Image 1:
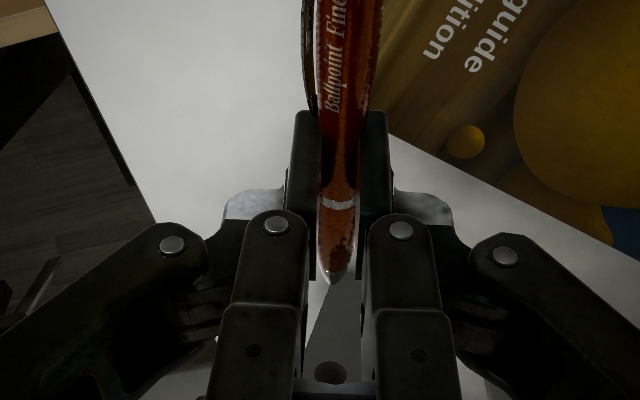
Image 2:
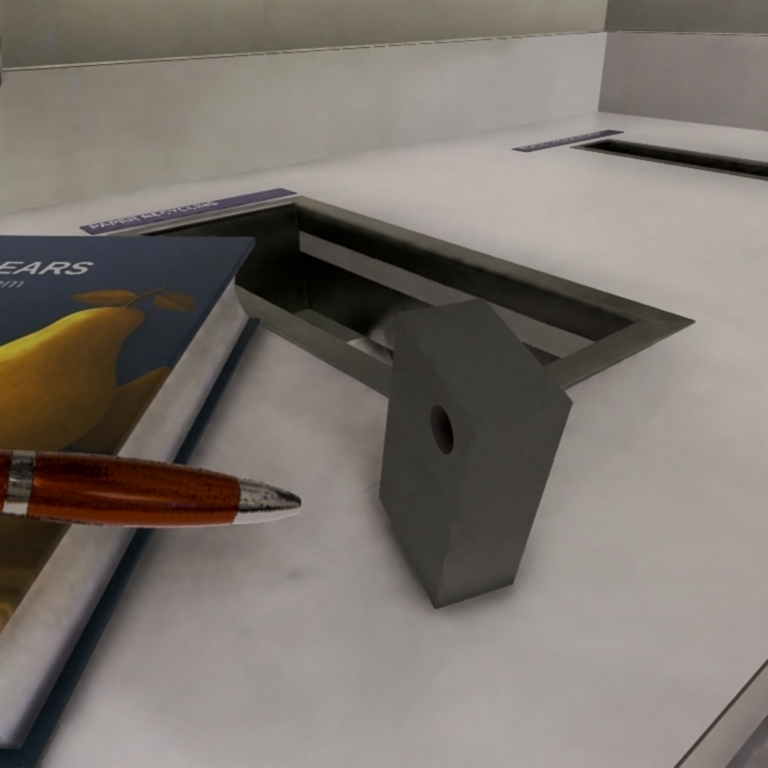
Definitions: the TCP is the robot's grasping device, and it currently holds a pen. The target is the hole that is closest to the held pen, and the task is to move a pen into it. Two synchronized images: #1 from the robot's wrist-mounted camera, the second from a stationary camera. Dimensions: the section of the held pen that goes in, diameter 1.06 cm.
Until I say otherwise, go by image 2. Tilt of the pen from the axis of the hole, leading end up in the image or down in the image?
Down

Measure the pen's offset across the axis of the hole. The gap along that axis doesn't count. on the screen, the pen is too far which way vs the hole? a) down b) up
a

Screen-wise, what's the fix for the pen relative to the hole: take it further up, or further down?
Take it further up on the screen.

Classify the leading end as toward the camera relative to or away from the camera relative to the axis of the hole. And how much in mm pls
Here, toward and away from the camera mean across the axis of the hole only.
Away, 5 mm

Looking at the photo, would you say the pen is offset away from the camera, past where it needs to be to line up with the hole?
Yes

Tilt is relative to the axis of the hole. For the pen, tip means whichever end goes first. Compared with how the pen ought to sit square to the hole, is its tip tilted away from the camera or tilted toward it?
Away from the camera

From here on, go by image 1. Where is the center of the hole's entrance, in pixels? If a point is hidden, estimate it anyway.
(330, 374)

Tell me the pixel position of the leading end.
(332, 280)

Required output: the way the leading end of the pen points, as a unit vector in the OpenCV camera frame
[-0.02, 0.55, 0.83]

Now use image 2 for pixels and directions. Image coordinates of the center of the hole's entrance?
(441, 429)

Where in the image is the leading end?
(298, 505)

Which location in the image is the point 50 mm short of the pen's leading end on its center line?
(48, 485)

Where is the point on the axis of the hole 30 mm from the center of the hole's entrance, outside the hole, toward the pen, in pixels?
(316, 459)

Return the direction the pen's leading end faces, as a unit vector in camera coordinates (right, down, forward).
[0.86, 0.15, 0.49]

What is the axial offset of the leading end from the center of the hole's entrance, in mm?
35 mm

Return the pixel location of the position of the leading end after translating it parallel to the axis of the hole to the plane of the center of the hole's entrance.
(443, 468)

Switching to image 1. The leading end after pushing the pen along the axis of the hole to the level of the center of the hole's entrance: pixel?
(327, 353)
